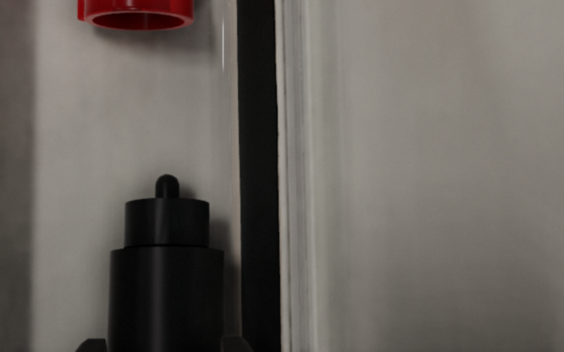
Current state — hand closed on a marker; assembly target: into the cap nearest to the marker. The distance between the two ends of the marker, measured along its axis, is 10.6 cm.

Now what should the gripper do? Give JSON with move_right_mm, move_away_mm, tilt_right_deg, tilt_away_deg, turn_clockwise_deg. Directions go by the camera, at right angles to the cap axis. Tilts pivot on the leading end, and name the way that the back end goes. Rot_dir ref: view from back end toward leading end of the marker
{"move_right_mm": -4.9, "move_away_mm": -2.1, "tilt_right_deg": 0, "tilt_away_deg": 12, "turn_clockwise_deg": 0}
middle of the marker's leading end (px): (167, 173)
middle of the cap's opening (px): (138, 21)
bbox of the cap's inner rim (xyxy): [91, 12, 183, 29]
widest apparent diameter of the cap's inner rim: 92 px
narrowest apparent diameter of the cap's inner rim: 17 px
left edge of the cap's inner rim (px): (92, 21)
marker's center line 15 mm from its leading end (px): (166, 268)
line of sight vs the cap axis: 79 degrees
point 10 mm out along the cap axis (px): (138, 82)
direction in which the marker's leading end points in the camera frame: [-0.01, -0.95, 0.31]
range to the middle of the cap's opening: 12.2 cm
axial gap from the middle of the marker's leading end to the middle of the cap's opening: 24.9 mm
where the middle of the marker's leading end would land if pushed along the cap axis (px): (168, 24)
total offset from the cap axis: 5.3 mm
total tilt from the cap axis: 12 degrees
